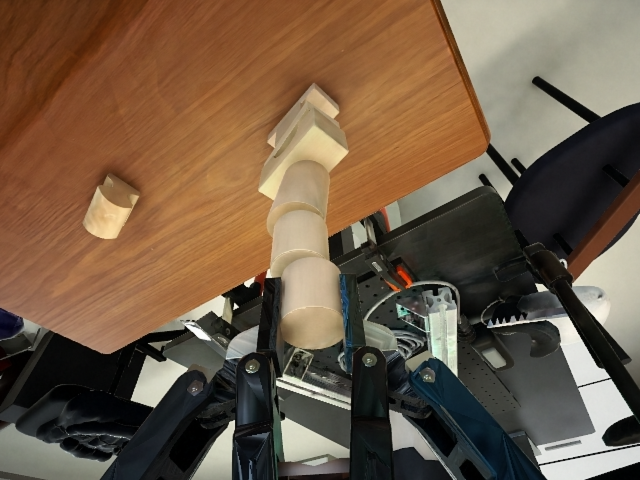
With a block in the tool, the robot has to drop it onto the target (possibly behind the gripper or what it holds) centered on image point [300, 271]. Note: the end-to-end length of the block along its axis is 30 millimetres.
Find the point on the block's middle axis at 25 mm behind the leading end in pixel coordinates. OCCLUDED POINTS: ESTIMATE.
(312,320)
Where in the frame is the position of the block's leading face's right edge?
(341,278)
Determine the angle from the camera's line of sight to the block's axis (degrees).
45.1 degrees
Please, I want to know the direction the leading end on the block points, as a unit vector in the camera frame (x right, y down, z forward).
[-0.03, -0.63, 0.78]
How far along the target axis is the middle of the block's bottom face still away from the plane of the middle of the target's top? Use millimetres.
1.5 mm
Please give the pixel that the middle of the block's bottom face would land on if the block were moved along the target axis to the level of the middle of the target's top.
(311,276)
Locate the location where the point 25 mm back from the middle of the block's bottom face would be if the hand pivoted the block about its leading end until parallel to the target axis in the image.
(312,323)
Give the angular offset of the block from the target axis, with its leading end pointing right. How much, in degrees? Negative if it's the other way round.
+0.4
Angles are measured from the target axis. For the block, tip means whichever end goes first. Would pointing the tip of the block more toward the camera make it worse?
No
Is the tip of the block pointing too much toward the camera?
No
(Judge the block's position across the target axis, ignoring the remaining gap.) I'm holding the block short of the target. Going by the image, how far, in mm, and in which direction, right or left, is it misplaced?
5.4 mm, right
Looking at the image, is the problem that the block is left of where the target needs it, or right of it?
It's right of it.
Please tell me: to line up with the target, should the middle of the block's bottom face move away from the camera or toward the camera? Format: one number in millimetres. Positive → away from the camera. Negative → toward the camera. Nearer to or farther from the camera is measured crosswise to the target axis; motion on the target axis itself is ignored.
-3.3
